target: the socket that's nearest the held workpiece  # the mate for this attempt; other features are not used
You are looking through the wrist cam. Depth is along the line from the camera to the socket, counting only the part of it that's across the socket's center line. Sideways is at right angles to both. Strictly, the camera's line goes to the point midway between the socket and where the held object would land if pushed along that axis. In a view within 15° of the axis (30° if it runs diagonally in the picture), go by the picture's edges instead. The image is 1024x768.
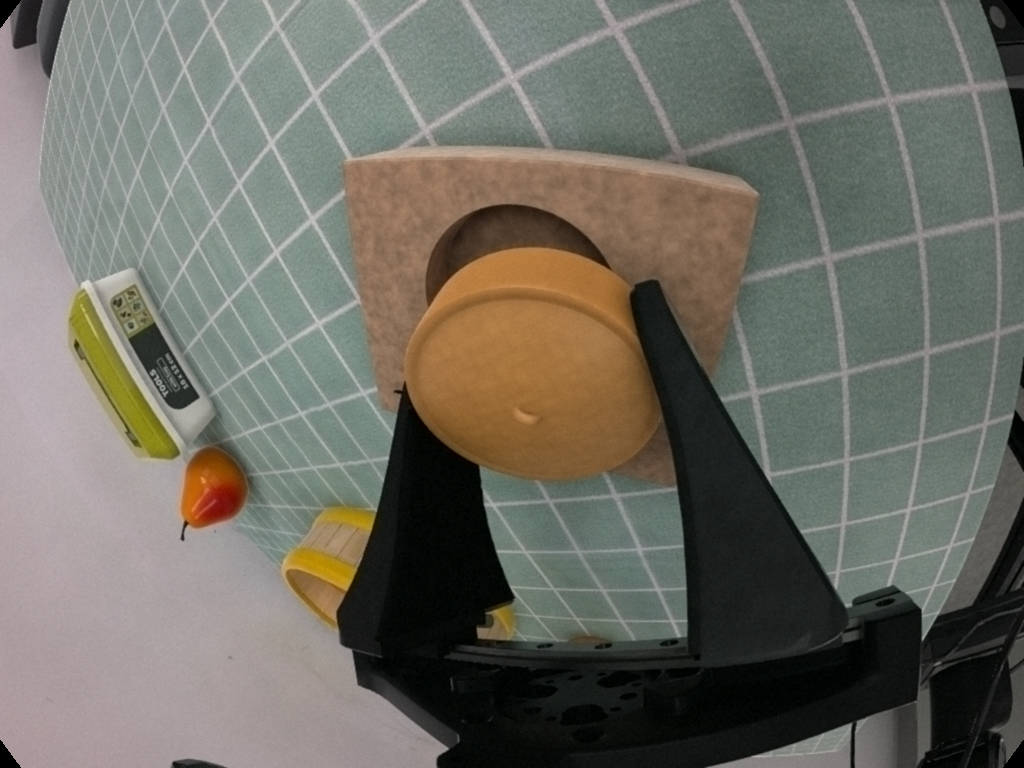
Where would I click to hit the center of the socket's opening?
(516, 307)

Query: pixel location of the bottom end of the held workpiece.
(540, 356)

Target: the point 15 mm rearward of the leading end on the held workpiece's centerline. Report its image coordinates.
(531, 395)

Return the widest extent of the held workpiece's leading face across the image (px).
234

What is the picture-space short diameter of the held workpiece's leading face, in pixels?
185

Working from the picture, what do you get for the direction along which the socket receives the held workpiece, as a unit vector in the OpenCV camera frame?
[0.35, -0.55, 0.76]

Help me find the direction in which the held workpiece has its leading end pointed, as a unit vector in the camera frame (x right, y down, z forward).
[0.19, -0.67, 0.72]

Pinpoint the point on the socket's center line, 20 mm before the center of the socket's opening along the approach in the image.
(490, 338)

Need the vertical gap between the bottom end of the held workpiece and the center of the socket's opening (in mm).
18.1

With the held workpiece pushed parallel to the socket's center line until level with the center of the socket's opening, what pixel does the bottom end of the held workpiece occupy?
(558, 325)

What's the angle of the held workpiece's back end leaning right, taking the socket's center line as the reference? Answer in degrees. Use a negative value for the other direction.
+12

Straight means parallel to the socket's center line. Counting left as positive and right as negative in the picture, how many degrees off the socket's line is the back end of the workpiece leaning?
-12°

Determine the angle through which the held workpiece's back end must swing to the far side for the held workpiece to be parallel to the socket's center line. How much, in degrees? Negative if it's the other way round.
-1

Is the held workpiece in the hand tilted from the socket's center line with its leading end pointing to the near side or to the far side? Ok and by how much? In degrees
1 degree to the near side

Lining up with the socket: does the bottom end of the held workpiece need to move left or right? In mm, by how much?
13.3 mm left

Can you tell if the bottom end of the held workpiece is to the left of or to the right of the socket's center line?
Right

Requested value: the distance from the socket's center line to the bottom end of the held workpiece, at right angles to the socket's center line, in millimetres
13.8
